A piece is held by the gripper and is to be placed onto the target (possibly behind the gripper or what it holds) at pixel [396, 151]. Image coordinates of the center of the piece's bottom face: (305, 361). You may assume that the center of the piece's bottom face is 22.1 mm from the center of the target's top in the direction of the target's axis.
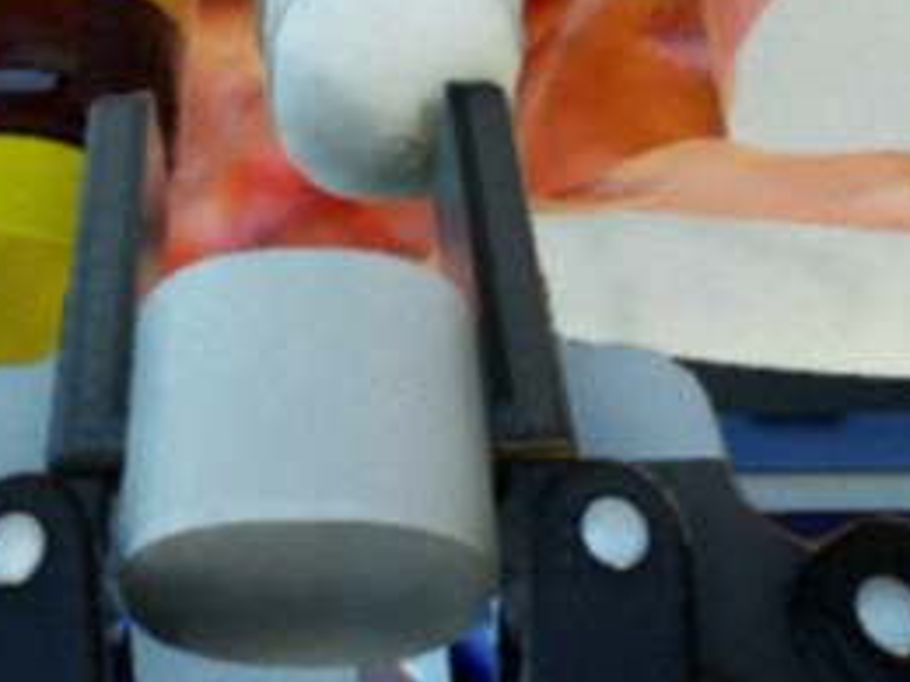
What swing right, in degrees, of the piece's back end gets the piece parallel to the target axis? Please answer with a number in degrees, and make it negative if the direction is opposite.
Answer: 0
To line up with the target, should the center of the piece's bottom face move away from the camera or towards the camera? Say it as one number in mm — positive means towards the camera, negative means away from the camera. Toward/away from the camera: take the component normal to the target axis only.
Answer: 1.8
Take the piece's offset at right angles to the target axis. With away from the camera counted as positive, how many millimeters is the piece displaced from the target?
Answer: 1.8 mm
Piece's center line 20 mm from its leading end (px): (307, 596)
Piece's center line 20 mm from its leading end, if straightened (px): (305, 595)
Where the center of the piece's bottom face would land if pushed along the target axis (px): (305, 163)
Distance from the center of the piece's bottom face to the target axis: 10.0 mm
